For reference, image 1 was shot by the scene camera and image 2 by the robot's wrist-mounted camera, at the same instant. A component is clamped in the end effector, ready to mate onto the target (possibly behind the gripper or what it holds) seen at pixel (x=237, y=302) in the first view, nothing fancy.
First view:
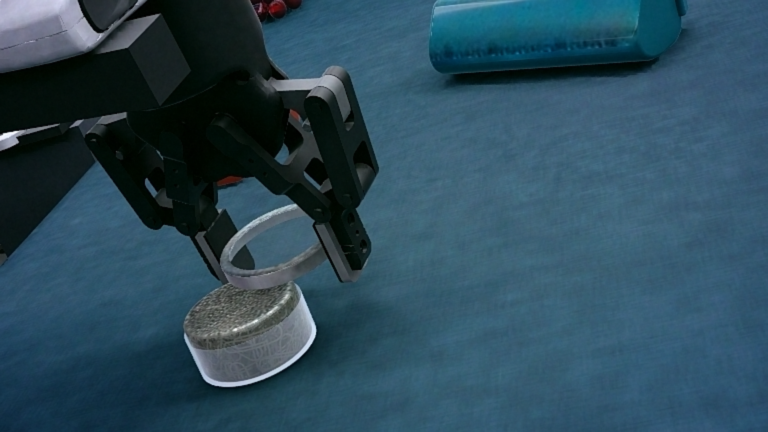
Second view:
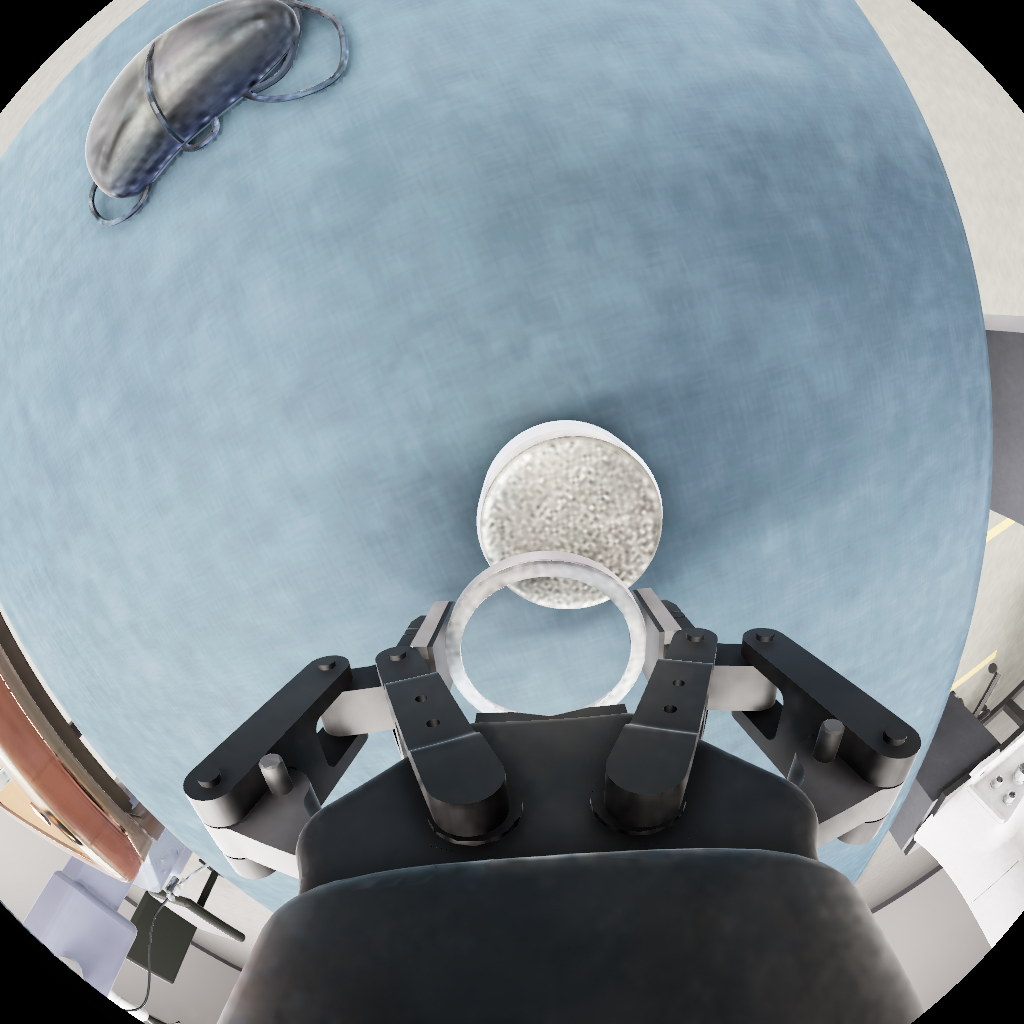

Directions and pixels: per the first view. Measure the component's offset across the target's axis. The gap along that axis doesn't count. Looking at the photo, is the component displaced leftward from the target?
No

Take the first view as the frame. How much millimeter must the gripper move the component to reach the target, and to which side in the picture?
30.5 mm to the left

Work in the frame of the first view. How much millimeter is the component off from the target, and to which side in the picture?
30.5 mm to the right

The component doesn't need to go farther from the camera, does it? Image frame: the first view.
No, it doesn't.

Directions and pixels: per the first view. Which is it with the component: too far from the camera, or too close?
Too far from the camera, 20.3 mm.

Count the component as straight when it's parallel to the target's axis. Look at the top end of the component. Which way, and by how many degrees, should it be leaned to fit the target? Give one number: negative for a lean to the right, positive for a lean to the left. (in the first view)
-2.5°

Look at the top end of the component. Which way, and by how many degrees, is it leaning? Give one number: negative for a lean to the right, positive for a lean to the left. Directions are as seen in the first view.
+2.5°

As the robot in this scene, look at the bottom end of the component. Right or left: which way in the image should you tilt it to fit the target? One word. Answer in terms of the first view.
left

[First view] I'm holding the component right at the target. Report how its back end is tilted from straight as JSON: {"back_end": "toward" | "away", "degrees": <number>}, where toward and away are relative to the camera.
{"back_end": "toward", "degrees": 4.5}
